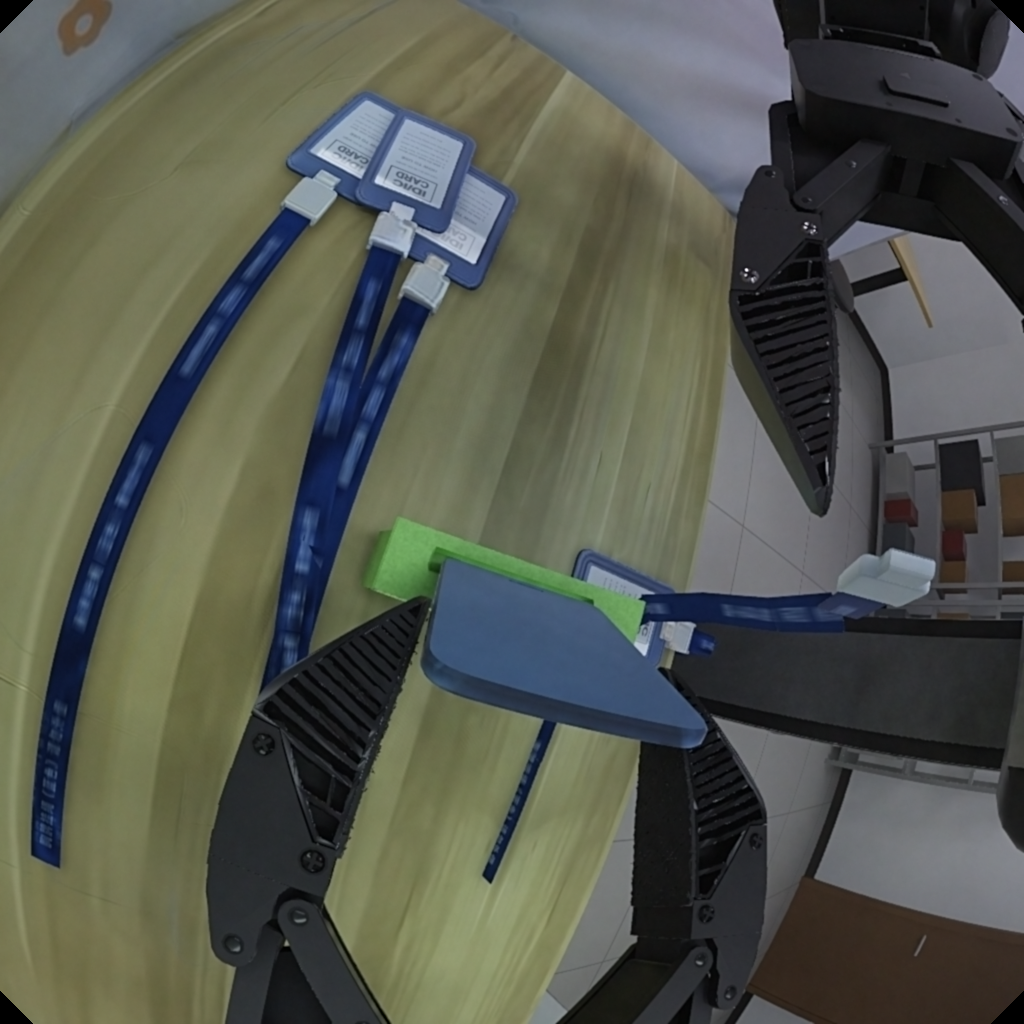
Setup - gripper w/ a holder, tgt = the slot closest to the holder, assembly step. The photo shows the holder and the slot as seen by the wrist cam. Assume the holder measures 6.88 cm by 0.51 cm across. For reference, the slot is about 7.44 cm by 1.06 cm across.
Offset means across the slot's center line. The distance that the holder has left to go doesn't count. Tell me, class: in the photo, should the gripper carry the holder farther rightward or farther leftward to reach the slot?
It should carry it farther leftward.
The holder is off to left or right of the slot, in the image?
Right
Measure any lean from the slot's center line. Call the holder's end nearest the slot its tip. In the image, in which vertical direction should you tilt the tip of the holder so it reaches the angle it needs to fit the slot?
Down
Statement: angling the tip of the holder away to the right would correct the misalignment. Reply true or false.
false
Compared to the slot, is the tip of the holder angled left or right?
Right.
